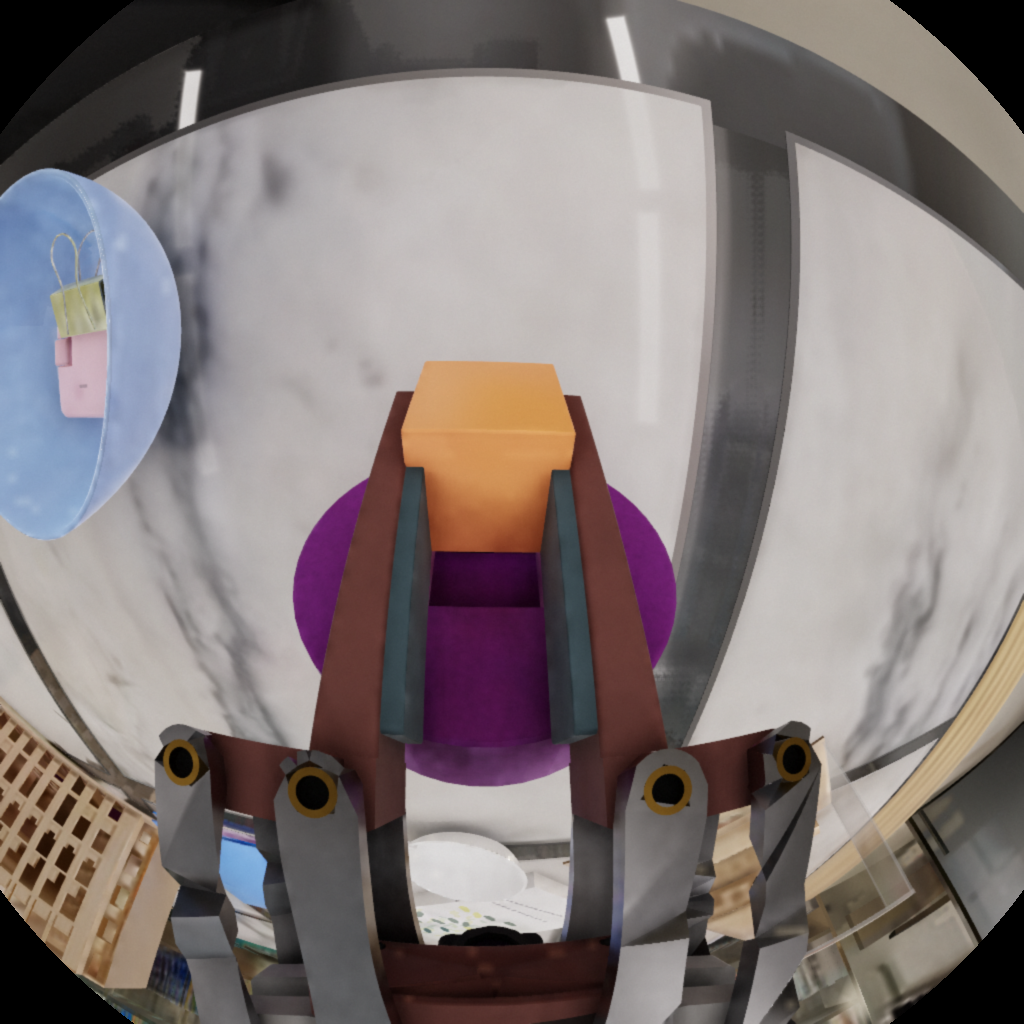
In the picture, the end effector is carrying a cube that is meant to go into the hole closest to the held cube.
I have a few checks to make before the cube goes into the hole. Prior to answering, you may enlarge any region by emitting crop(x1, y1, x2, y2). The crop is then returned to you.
crop(330, 360, 660, 690)
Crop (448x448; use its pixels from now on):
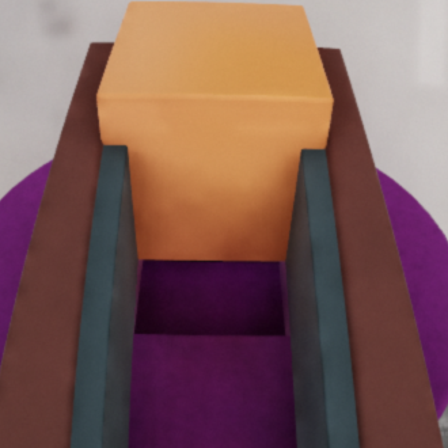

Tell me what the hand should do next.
It's lined up and straight, so slide it straight in.

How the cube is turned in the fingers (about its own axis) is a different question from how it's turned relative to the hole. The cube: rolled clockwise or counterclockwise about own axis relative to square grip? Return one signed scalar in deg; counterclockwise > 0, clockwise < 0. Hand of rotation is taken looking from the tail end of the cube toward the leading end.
0
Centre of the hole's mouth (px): (210, 263)
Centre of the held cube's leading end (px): (211, 195)
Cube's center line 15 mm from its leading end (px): (213, 116)
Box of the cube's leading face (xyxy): [115, 141, 307, 263]
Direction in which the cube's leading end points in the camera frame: [-0.05, 0.76, 0.65]
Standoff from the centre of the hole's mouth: 15.9 mm
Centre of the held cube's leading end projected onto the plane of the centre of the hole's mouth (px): (210, 263)
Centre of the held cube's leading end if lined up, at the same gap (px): (211, 196)
